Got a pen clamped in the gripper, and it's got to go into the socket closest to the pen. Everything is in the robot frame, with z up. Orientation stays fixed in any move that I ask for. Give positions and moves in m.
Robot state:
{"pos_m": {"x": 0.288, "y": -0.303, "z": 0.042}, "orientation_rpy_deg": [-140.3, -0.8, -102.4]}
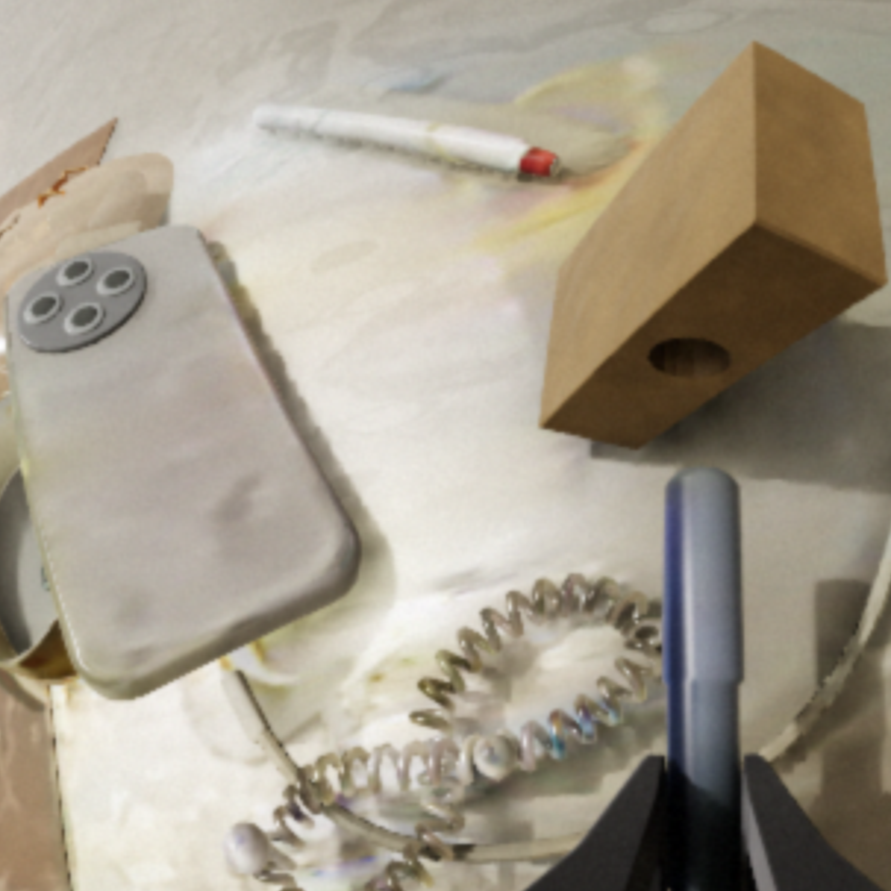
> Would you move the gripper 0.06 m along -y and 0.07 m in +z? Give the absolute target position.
{"x": 0.288, "y": -0.363, "z": 0.112}
